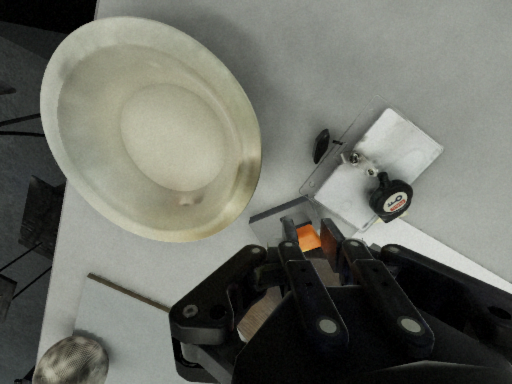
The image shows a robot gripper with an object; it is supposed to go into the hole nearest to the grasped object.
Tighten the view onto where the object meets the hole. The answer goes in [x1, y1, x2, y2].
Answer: [270, 170, 370, 270]
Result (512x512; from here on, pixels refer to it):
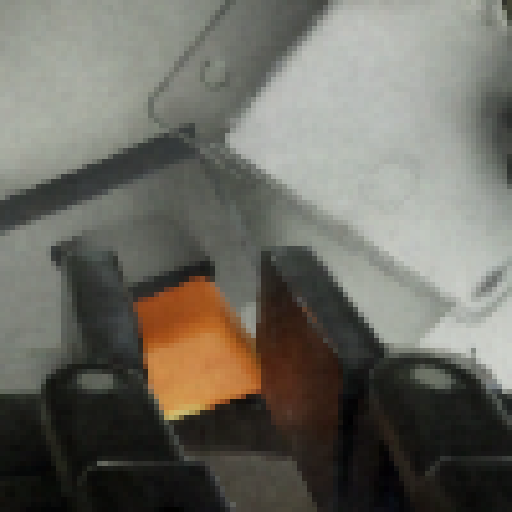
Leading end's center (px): (170, 329)
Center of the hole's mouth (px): (132, 263)
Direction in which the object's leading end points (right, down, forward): [0.09, -0.45, 0.89]
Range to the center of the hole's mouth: 20.7 cm
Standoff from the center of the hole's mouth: 19.9 mm
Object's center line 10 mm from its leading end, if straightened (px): (174, 370)
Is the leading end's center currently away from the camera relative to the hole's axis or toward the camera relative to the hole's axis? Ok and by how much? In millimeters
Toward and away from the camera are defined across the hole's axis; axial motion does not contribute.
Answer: Toward, 0.5 mm
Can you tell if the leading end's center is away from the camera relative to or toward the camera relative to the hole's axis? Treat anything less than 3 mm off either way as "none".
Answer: none
